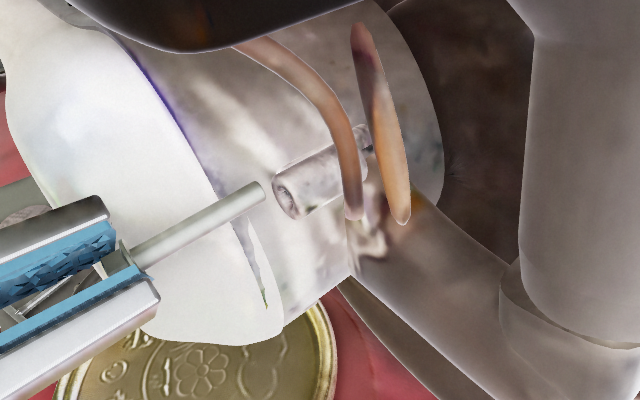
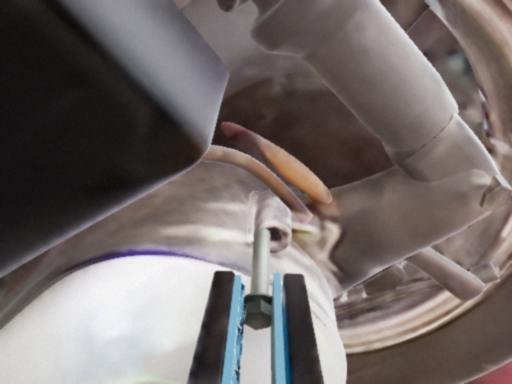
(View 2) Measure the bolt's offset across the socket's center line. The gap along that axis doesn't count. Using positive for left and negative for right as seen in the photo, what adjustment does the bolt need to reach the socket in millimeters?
-3.8 mm

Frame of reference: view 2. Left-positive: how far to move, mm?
-3.8 mm

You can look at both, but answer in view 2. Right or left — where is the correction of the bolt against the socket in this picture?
Right

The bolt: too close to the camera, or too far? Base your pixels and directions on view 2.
Too close

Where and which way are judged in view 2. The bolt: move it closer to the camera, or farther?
Farther

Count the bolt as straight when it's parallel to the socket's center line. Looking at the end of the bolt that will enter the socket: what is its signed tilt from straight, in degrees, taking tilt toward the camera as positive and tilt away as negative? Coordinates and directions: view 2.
6°
